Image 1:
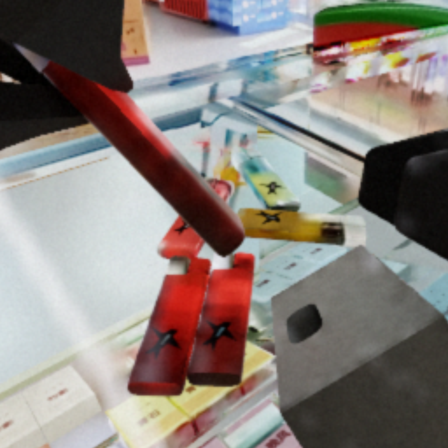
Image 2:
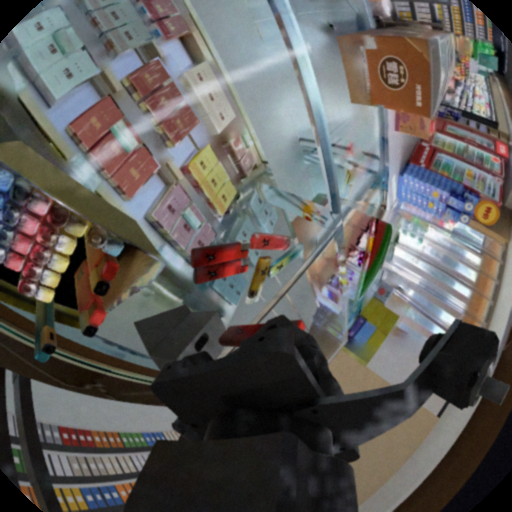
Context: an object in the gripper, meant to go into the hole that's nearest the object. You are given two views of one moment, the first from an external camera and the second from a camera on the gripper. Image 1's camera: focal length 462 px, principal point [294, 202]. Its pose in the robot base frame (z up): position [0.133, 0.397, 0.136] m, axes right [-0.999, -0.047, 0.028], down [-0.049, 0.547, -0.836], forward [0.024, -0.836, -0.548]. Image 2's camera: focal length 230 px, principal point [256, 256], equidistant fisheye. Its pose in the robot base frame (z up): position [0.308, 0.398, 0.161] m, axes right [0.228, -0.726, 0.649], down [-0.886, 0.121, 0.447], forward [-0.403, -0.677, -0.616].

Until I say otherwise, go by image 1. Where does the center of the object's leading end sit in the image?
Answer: [233, 239]
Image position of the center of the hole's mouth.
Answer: [303, 322]
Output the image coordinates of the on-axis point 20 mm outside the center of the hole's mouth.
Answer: [268, 265]
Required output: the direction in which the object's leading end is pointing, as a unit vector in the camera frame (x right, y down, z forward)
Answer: [0.62, 0.73, 0.29]
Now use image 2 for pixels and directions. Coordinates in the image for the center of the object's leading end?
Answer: [226, 335]
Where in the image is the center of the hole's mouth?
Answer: [201, 342]
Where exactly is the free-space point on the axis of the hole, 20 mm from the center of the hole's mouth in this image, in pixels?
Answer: [217, 342]
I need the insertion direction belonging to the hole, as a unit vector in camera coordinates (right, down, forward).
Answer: [-0.87, 0.18, 0.46]
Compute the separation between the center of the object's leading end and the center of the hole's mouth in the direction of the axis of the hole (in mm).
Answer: 31
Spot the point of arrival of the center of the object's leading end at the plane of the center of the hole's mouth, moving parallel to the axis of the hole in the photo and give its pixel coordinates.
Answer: [201, 335]
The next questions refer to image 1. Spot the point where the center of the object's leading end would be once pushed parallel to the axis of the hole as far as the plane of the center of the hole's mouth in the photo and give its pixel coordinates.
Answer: [286, 326]
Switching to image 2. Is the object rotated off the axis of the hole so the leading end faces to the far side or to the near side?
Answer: Far side
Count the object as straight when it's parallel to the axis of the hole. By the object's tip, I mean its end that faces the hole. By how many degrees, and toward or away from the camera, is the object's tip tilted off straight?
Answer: 14 degrees, away from the camera.
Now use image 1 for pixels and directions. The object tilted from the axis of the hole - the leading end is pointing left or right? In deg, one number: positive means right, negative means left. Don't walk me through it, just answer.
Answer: 11
